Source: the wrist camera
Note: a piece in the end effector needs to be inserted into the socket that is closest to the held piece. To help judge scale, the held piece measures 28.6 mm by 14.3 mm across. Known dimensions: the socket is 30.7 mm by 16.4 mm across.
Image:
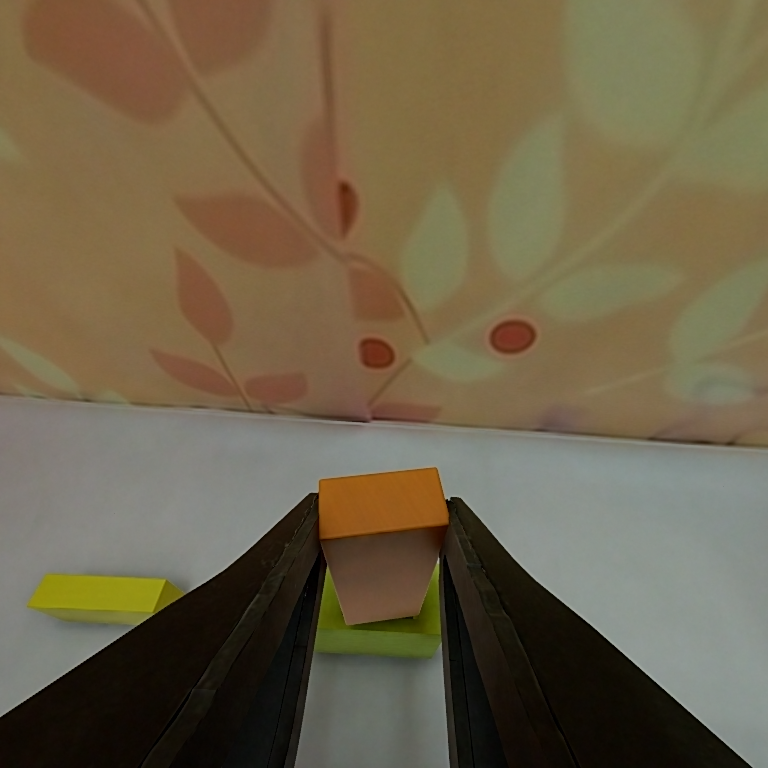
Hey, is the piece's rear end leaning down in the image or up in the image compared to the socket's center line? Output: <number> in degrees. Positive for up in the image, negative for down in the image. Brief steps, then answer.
Leading end at (380,600)
50 mm back along its center line: (381,558)
If it were straight, that would be at (381,554)
The difference has a component of 3.3 px down in the image
At about 3.44 px/mm, that's 3.3 / 3.44 = 1.0 mm
Its rear end leans asin(1.0 / 50) = 1° that way, so its leading end points up in the image
Answer: -1
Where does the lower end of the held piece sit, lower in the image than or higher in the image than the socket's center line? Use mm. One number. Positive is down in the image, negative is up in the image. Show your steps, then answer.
Leading end at (380,600), socket at (381,594)
Gap along the axis ≈ 2.4 mm
Pushed straight in, it lands at (380,601)
Its miss has a component of 7.6 px down in the image
Scale that way ≈ 2.75 px/mm
Offset = 7.6 / 2.75 = 2.8 mm
Answer: +2.8
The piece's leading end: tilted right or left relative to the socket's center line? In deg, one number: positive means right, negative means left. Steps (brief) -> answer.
Leading end at (380,600)
50 mm back along its center line: (381,558)
If it were straight, that would be at (381,554)
The difference has a component of 0.4 px right
At about 3.31 px/mm, that's 0.4 / 3.31 = 0.1 mm
Its rear end leans asin(0.1 / 50) = 0° that way
Answer: 0
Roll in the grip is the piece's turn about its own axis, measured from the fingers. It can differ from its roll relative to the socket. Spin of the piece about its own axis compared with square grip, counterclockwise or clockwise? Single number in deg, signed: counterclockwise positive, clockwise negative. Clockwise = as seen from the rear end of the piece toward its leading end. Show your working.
Across its leading end, its midline runs from (345,605) to (415,595)
Square in the fingers, that would run from (345,597) to (416,602)
So it's rolled about 10° counterclockwise
Answer: +10
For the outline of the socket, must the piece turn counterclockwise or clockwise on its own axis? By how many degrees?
Clockwise, 10°
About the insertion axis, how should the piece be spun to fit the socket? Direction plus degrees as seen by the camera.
CW 10°
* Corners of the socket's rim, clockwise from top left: (346,570), (418,574), (419,619), (341,615)
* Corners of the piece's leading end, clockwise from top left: (344,585), (412,576), (419,615), (346,625)
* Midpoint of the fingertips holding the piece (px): (384,514)
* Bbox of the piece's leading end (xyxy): [344, 576, 419, 625]
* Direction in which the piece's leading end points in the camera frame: [-0.01, 0.68, 0.73]
